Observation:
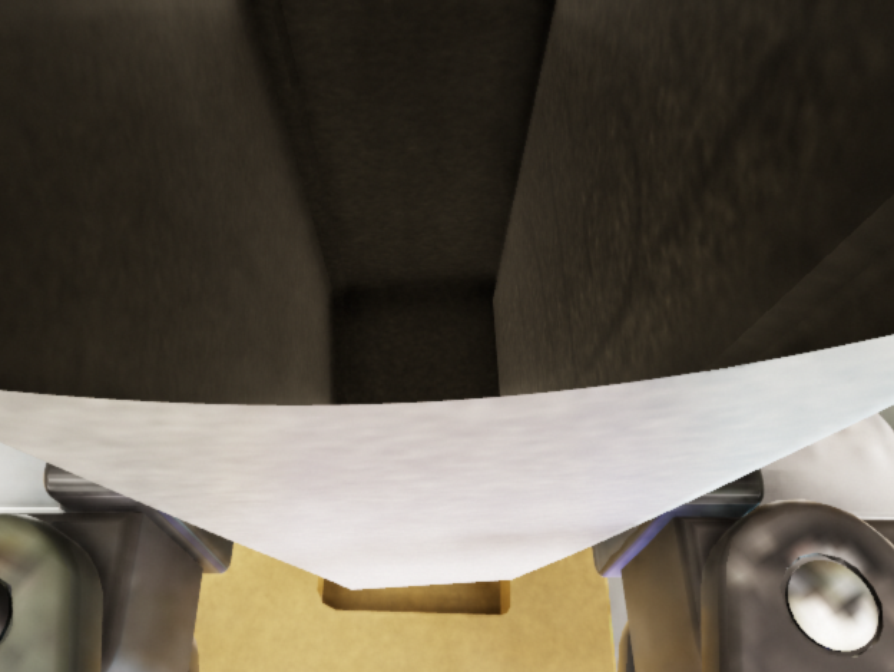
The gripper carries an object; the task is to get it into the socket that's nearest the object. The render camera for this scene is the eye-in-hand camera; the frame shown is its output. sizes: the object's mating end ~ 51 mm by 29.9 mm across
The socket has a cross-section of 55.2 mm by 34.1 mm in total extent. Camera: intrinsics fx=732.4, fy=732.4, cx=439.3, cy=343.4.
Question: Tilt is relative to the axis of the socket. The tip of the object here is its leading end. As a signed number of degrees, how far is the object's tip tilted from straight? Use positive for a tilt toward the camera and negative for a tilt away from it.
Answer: -9°
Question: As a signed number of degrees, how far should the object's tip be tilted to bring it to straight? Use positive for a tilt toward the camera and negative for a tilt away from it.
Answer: +9°
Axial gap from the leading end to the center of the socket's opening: 15.0 mm
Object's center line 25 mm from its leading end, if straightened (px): (430, 353)
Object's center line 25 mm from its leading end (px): (419, 380)
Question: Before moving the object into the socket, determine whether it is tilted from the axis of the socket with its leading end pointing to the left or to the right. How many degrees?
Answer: Right, 2°
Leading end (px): (421, 426)
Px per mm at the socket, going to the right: 5.4
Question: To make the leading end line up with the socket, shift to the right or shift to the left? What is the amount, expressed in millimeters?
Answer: Right, 0.3 mm
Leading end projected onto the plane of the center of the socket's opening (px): (417, 458)
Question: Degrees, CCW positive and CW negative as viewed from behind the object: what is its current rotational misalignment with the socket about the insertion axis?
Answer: 5°
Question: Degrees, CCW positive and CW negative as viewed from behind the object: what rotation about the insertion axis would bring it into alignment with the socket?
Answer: -5°
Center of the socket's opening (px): (419, 456)
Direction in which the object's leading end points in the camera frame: [-0.01, 0.36, 0.93]
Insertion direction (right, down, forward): [-0.07, 0.50, 0.86]
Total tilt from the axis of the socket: 10°
